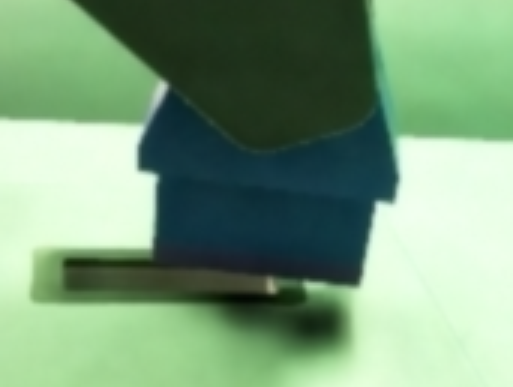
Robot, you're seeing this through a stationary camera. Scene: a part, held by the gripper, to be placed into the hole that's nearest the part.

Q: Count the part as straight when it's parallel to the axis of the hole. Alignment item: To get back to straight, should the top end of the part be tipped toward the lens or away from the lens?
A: The top end should be tipped 10° away from the lens.
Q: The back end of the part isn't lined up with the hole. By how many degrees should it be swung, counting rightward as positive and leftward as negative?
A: -2°
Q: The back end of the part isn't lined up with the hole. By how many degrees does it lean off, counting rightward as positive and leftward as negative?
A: +2°
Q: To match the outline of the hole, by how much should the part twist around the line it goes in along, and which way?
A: Anticlockwise, 10°.
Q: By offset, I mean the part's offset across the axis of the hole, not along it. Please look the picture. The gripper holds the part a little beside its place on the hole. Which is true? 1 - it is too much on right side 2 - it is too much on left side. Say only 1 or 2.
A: 1
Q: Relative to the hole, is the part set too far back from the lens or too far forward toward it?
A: Too far forward toward the lens, 2.7 mm.
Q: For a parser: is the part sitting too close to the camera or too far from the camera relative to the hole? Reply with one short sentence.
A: It is too close to the camera.
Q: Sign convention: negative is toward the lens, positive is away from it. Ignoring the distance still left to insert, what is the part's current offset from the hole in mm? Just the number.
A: -2.7
